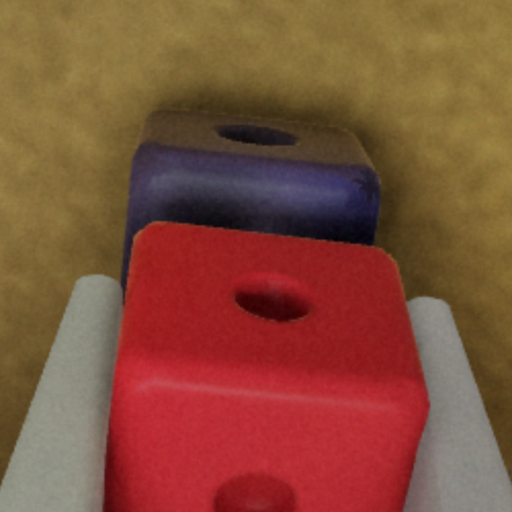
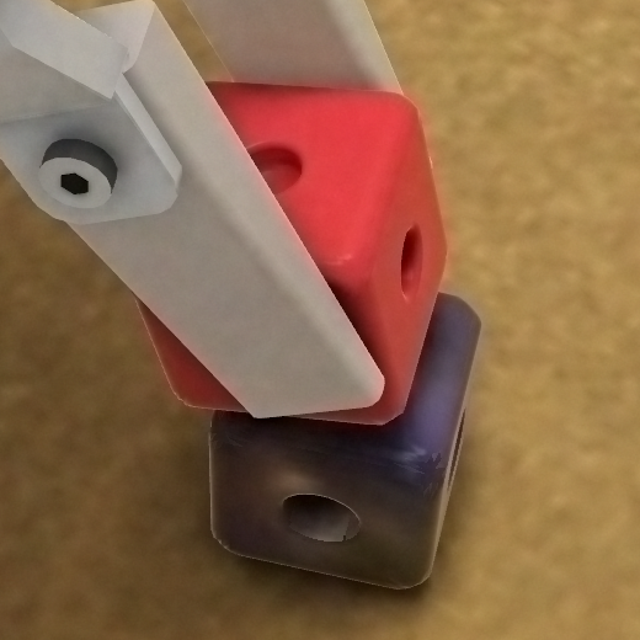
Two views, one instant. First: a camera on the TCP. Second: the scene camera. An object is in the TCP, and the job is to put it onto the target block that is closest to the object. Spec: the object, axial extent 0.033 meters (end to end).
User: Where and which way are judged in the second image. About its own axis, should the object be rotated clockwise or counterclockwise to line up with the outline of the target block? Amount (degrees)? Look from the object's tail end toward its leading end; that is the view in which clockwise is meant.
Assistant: counterclockwise, 1.2 deg
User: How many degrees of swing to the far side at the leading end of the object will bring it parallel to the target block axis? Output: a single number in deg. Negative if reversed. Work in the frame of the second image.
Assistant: 1.4
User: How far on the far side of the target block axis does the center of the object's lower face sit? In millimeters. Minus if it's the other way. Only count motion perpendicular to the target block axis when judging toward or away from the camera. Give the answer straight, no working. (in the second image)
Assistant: -0.2
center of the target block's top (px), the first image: [245, 283]
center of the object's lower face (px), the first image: [250, 335]
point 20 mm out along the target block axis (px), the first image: [248, 337]
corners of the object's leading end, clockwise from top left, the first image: [139, 212], [395, 243], [349, 445], [115, 420]
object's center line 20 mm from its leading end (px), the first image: [252, 430]
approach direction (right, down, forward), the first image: [-0.02, -0.28, 0.96]
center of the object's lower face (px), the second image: [316, 330]
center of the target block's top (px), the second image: [350, 358]
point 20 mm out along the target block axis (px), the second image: [356, 270]
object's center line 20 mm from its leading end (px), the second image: [288, 236]
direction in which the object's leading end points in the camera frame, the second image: [0.13, 0.59, 0.80]
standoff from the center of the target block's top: 6.4 mm
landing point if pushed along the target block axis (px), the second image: [315, 357]
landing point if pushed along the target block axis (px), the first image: [249, 318]
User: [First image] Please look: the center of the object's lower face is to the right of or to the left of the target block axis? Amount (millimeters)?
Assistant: right, 0.2 mm
